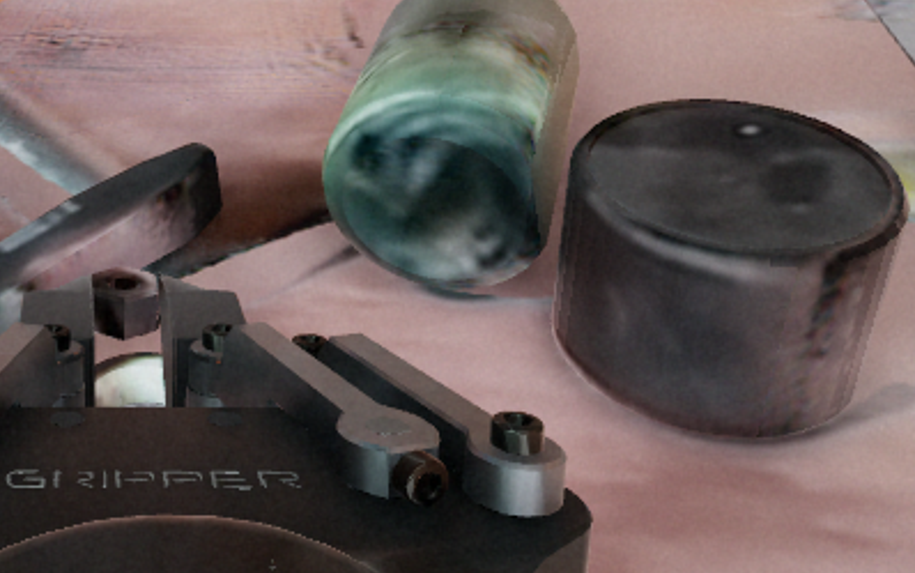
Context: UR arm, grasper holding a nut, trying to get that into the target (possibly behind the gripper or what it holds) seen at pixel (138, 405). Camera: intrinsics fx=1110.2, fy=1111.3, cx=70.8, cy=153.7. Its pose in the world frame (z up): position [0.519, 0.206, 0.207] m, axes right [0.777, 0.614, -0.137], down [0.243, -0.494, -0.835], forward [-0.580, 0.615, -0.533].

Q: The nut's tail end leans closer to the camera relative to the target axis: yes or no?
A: no
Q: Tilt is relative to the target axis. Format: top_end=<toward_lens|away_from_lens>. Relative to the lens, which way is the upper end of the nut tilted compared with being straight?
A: top_end=away_from_lens
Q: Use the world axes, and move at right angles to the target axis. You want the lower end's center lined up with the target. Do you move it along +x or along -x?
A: -x
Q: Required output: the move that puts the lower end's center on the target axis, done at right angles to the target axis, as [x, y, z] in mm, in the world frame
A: [-2.5, 3.9, 0.0]
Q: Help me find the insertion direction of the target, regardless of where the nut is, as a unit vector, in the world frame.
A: [0.00, 0.00, -1.00]
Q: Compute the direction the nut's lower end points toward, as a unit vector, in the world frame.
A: [0.03, -0.23, -0.97]
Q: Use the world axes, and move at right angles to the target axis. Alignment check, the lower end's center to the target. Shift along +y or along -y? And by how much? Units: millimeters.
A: +y, 3.9 mm
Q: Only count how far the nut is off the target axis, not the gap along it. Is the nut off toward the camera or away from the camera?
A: toward the camera
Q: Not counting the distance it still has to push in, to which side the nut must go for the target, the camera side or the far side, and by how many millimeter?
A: To the far side, 4.6 mm.
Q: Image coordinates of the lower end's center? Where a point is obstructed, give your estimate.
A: [122, 323]
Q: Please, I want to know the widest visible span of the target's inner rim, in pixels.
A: 111 px
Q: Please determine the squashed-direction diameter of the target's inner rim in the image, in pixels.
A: 81 px
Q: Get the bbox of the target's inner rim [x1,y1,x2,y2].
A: [83, 366, 194, 448]
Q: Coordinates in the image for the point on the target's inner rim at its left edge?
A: [82, 413]
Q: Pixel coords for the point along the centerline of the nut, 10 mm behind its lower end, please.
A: [123, 281]
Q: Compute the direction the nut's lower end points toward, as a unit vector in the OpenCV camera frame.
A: [0.01, 0.93, 0.36]
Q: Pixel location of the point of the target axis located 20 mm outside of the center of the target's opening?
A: [128, 340]
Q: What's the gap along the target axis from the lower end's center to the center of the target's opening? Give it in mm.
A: 28.9 mm
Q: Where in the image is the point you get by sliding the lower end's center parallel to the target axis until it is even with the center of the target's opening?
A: [137, 421]
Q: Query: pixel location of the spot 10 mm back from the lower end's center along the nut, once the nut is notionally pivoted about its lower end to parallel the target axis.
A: [117, 286]
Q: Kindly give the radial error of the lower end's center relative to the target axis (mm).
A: 4.6 mm
